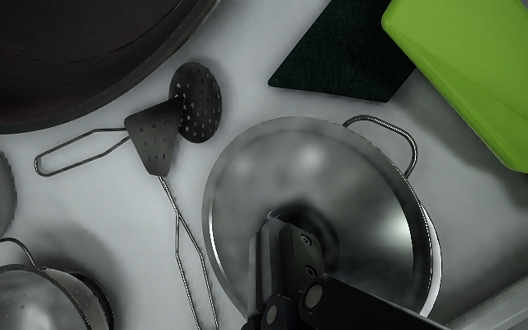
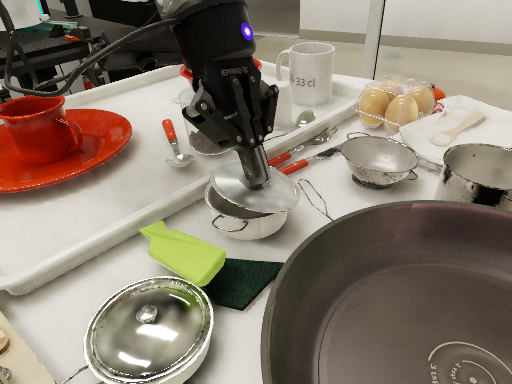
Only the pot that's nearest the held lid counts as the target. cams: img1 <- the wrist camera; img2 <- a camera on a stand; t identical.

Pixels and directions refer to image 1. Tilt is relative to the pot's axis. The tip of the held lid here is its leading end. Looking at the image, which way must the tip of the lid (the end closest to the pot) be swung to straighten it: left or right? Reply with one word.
left
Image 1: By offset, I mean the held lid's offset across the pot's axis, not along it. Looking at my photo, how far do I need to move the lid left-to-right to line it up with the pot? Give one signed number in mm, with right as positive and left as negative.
+12.3 mm
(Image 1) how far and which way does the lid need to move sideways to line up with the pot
12.3 mm right
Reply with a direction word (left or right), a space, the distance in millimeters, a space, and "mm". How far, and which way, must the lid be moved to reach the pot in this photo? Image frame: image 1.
right 12.3 mm
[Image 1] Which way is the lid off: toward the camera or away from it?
Toward the camera, 12.3 mm.
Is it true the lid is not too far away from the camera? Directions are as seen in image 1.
Yes
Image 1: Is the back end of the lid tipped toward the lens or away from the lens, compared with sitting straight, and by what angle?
Away from the lens, 8°
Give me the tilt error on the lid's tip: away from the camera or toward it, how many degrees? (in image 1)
Toward the camera, 8°
